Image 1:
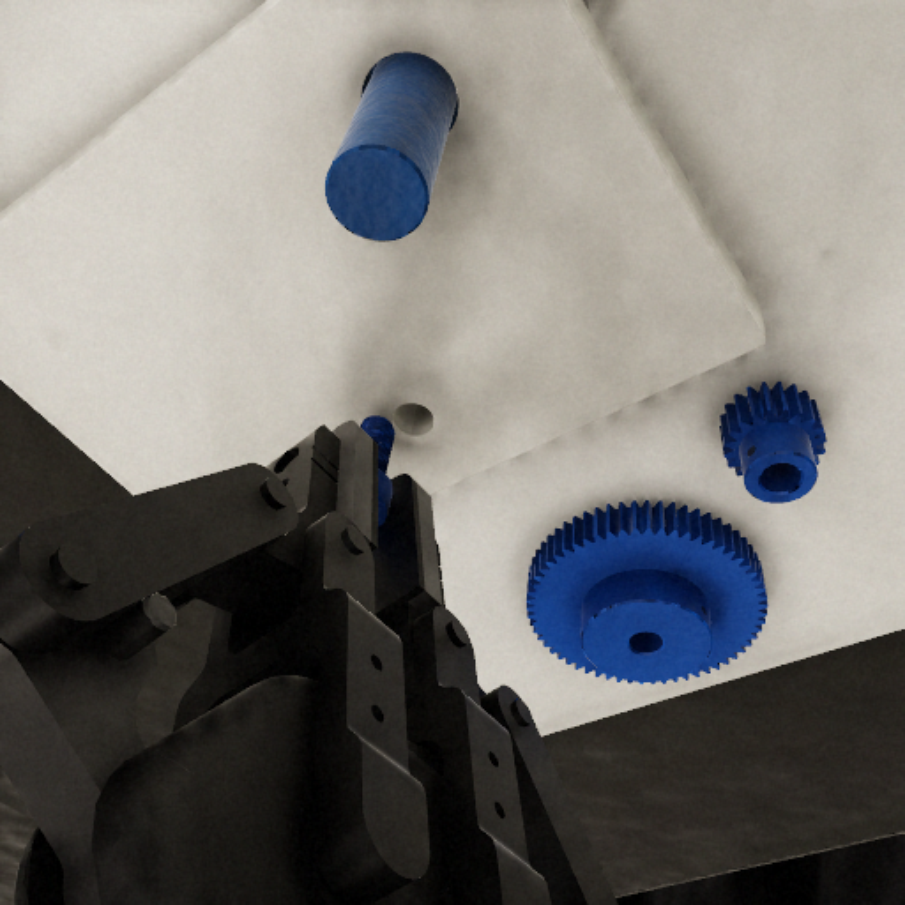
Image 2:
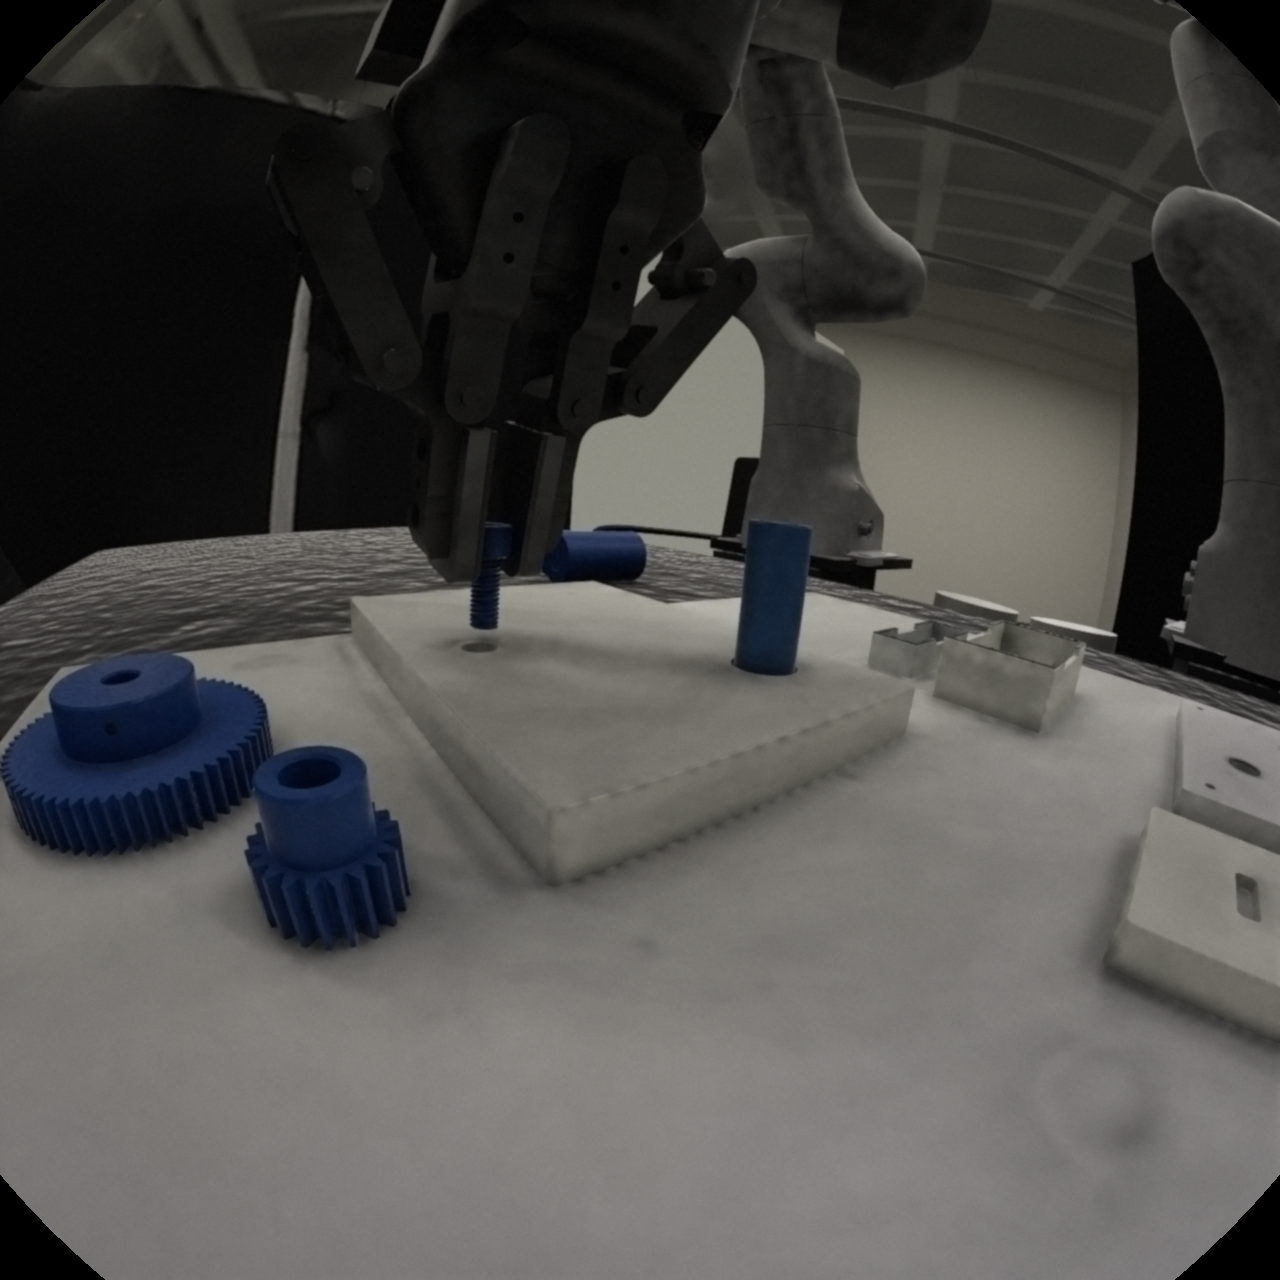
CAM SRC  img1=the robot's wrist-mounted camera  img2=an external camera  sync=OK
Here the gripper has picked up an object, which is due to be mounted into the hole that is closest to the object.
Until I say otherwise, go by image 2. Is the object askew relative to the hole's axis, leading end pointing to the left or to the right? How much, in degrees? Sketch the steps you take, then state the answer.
Leading end at (483, 626)
20 mm back along its center line: (486, 549)
If it were straight, that would be at (484, 549)
The difference has a component of 2.0 px to the right
At about 3.91 px/mm, that's 2.0 / 3.91 = 0.5 mm
Its rear end leans asin(0.5 / 20) = 1° that way, so its leading end points to the left
=> left, 1°
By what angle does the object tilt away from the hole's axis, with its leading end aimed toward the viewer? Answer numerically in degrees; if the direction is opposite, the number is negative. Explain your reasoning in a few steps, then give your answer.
If it were straight, the object would be seen about 76° from end-on
It's seen about 75° from end-on
Its rear end leans 76 - 75 = 1° toward the viewer, so its leading end points away from the viewer
=> -1
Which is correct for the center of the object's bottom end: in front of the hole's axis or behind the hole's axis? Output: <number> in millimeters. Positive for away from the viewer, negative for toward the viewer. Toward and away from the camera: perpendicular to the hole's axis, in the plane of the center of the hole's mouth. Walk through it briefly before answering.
Image 2: leading end at (483, 626), hole at (478, 646)
Image 1: leading end at (378, 429), hole at (413, 420)
Let g be the gap along the axis, d the offset away from image 2's camera, and s the offset to the right in image 2
s ≈ 1.3 mm
In image 2 it looks 5.3 mm out along the axis: 0.96 g + 0.28 d = 5.3
In image 1 it looks -7.2 mm across the axis (right is positive): -0.91 d - 0.41 s = -7.2
Solving: g = 3.4 mm, d = 7.3 mm
=> 7.3
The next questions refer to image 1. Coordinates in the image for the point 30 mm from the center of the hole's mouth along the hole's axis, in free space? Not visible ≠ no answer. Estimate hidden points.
(392, 515)
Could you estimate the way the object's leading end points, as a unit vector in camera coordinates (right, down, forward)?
[0.10, -0.63, 0.77]
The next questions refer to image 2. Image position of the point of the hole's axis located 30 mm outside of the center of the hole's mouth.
(480, 526)
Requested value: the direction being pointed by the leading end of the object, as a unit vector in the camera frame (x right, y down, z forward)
[-0.10, 0.96, 0.27]
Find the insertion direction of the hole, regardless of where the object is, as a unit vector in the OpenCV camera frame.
[-0.07, 0.96, 0.26]
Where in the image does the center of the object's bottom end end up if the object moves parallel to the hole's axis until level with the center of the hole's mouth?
(483, 639)
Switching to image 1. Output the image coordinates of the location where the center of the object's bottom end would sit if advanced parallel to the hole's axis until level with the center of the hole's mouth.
(380, 419)
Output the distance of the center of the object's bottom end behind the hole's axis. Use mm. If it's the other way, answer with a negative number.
2.0
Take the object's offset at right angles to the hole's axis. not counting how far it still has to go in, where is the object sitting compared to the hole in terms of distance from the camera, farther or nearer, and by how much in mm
farther, 2.0 mm
